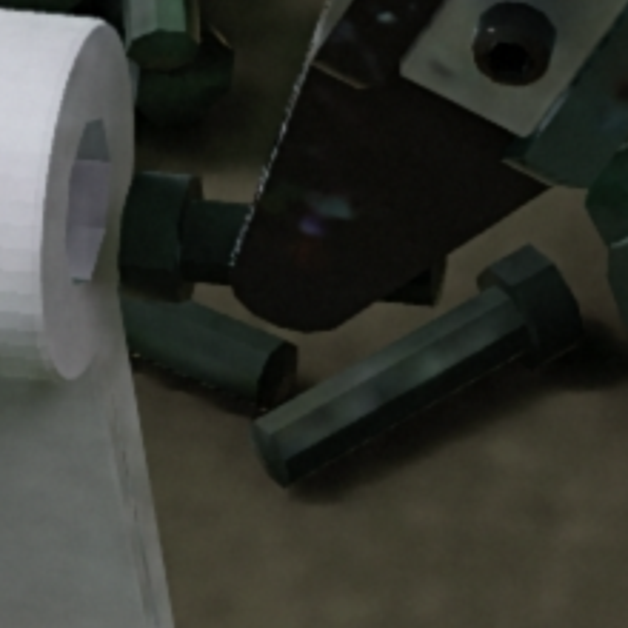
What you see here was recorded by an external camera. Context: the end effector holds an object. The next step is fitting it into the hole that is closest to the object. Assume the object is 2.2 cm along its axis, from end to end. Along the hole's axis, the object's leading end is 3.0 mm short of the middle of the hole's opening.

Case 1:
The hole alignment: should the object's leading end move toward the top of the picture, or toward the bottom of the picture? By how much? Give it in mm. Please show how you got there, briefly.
Leading end at [133, 234], hole at [88, 201]
Gap along the axis ≈ 3.0 mm
Pushed straight in, it lands at [91, 229]
Its miss has a component of 28.0 px toward the bottom of the picture
Scale that way ≈ 14.57 px/mm
Offset = 28.0 / 14.57 = 1.9 mm
Final answer: Up, 1.9 mm
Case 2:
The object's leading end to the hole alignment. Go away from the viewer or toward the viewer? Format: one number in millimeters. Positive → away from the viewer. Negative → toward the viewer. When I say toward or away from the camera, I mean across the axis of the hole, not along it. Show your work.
Leading end at [133, 234], hole at [88, 201]
Gap along the axis ≈ 3.0 mm
Pushed straight in, it lands at [91, 229]
Its miss has a component of 6.1 px away from the viewer
Scale that way ≈ 3.5 px/mm
Offset = 6.1 / 3.5 = 1.7 mm
Final answer: -1.7
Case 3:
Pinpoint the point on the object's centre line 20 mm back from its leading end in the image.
[418, 263]
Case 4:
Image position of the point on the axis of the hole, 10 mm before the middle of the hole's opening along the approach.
[229, 215]
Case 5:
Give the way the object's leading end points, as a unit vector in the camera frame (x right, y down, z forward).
[-0.97, -0.10, 0.22]
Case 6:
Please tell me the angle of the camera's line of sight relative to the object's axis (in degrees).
77 deg
